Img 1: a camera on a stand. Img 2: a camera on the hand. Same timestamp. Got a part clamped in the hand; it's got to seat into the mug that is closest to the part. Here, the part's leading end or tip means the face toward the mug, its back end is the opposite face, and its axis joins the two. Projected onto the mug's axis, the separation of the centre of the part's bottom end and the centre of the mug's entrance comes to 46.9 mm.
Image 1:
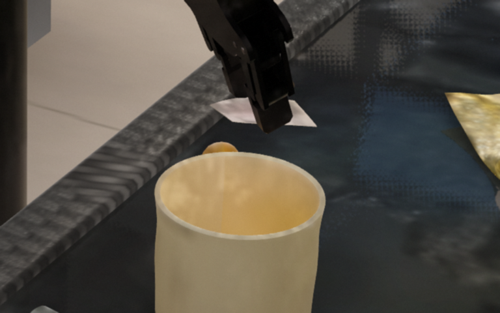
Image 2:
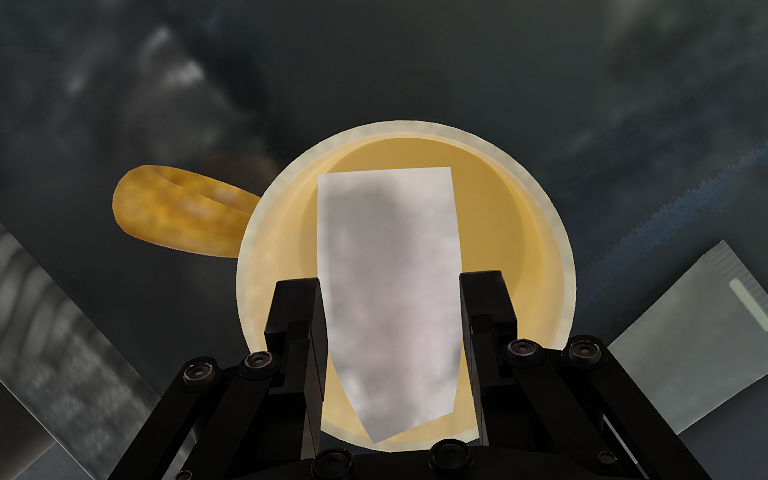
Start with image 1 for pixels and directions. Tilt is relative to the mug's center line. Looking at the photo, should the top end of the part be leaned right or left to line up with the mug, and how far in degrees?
Left, 15°

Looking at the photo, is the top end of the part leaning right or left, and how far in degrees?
Right, 15°

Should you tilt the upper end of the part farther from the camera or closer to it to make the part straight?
closer

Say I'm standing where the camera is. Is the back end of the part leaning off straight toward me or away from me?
Away

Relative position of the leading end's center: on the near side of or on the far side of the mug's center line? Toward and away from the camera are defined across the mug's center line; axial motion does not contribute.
far side

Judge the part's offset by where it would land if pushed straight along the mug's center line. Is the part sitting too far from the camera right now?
Yes

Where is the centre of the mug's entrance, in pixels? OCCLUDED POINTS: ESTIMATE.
[240, 192]

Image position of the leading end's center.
[253, 114]

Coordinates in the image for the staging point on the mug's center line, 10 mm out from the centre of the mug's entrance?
[241, 176]

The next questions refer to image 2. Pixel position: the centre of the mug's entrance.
[403, 293]

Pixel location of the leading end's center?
[391, 322]

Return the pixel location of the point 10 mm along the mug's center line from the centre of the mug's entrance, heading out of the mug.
[401, 302]

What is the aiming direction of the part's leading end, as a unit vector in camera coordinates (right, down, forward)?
[0.02, 0.10, 0.99]

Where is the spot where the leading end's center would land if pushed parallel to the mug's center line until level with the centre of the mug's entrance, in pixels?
[400, 275]

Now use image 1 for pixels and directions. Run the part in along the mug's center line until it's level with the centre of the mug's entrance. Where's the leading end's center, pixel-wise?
[248, 190]
